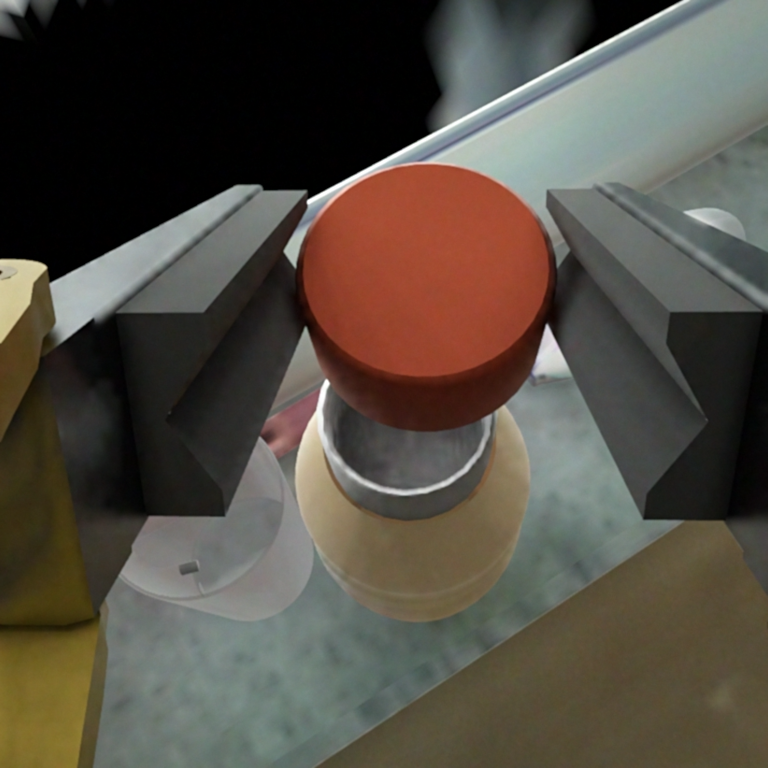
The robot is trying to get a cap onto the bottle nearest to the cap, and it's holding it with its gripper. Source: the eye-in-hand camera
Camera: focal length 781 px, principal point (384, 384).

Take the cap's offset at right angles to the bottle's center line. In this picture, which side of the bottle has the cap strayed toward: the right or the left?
It has strayed toward the right.

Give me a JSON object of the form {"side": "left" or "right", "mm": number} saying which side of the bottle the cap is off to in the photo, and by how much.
{"side": "right", "mm": 4.2}

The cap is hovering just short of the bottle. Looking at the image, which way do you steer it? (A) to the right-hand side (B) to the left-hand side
B

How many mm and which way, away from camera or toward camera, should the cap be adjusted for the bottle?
7.4 mm toward the camera.

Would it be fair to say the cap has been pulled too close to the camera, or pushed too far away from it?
pushed

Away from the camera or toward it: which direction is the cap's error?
Away from the camera.
